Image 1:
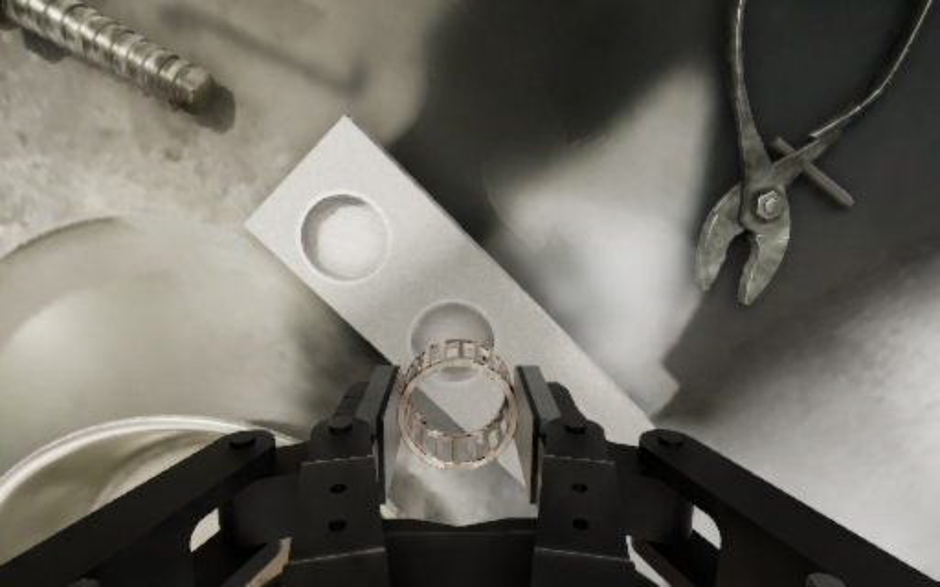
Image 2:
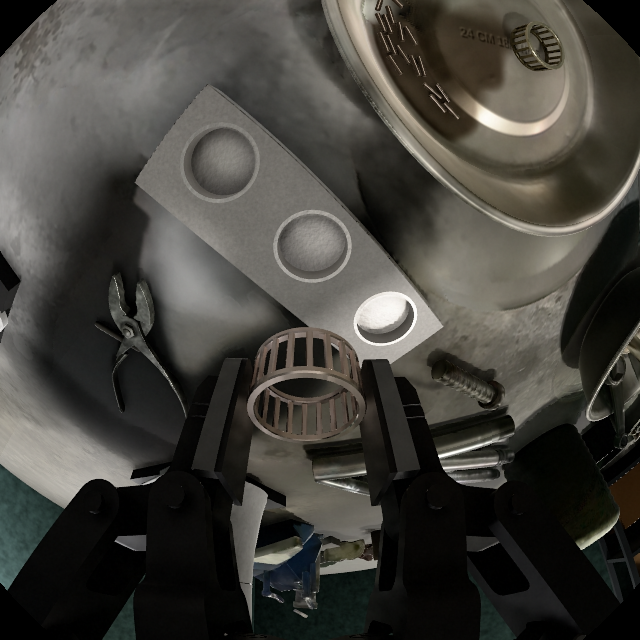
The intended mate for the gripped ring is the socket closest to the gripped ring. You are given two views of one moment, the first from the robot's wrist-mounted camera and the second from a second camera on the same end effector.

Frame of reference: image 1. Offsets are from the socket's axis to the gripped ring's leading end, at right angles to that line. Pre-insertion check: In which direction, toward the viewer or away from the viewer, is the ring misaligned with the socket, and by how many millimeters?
Toward the viewer, 10.7 mm
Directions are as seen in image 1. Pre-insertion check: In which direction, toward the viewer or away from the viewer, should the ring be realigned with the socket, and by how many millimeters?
Away from the viewer, 10.7 mm
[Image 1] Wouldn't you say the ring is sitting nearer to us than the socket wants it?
Yes
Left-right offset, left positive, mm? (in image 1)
-2.8 mm
